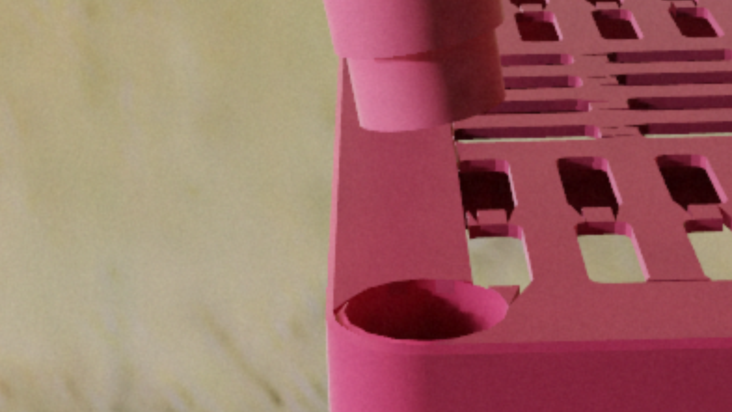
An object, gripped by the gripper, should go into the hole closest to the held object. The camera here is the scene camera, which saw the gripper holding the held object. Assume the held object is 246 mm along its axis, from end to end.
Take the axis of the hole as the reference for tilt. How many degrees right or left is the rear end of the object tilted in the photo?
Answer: 10° left.
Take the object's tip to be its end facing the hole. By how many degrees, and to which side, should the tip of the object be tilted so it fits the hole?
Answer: 10° to the left
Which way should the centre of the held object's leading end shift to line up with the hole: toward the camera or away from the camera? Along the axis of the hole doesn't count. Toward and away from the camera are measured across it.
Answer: away
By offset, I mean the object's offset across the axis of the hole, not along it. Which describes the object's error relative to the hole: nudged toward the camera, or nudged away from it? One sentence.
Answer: It's nudged toward the camera.
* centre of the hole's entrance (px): [426, 309]
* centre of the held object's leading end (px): [432, 108]
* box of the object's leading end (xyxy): [359, 86, 506, 131]
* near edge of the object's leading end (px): [432, 127]
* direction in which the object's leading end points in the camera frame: [0.19, 0.89, 0.42]
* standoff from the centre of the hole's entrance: 28.5 mm
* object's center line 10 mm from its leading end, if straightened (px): [431, 25]
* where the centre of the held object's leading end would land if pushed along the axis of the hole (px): [434, 328]
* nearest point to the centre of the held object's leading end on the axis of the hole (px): [423, 94]
